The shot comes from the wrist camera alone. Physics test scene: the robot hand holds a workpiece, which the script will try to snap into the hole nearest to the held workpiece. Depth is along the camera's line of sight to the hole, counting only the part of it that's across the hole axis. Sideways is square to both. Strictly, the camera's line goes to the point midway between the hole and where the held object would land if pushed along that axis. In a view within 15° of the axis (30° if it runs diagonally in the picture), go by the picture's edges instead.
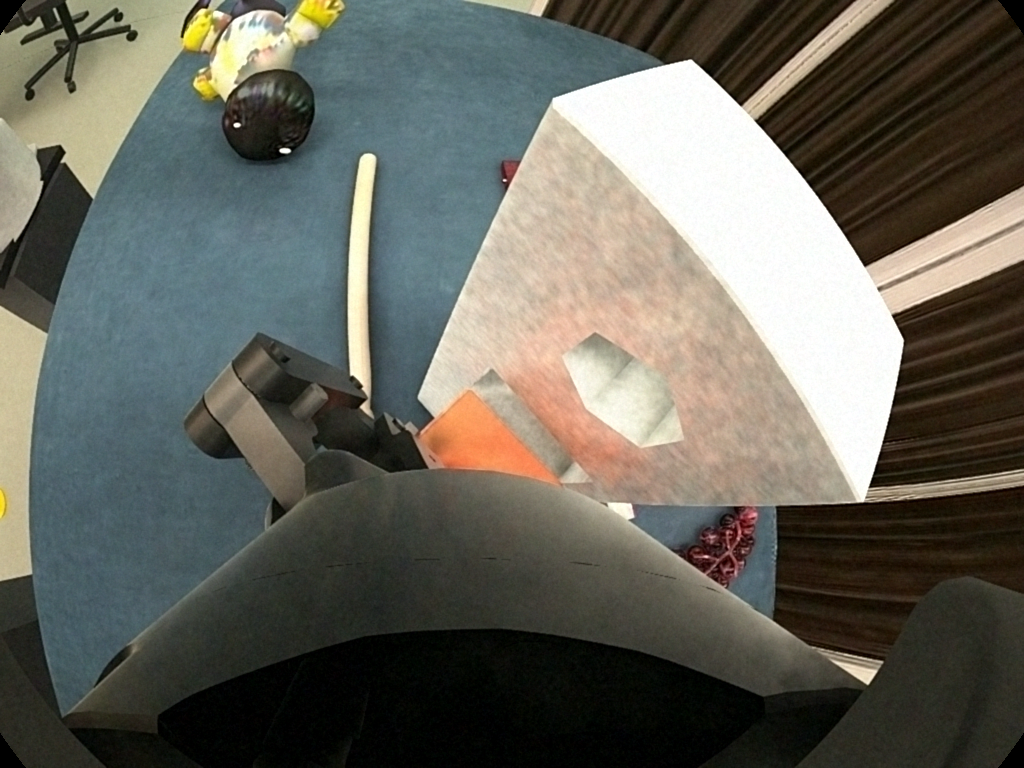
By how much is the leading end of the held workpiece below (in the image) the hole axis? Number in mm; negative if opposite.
-0.2
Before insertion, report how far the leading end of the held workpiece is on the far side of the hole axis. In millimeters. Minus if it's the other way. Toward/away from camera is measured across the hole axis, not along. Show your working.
Leading end at x=518, y=438, hole at x=526, y=431
Gap along the axis ≈ 6.2 mm
Pushed straight in, it lands at x=528, y=428
Its miss has a component of 3.5 px to the near side
Scale that way ≈ 0.76 px/mm
Offset = 3.5 / 0.76 = 4.6 mm
Answer: -4.6
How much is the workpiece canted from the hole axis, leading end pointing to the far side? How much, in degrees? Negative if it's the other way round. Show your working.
If it were straight, the workpiece would be seen about 73° from end-on
It's seen about 87° from end-on
Its tail end leans 87 - 73 = 14° to the far side, so its leading end points to the near side
Answer: -14
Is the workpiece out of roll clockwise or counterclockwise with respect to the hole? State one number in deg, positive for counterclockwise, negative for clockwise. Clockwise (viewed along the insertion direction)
-3
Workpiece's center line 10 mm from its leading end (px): x=500, y=455
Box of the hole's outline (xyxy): [468, 365, 594, 483]
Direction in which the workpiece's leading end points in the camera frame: [0.72, -0.69, 0.12]
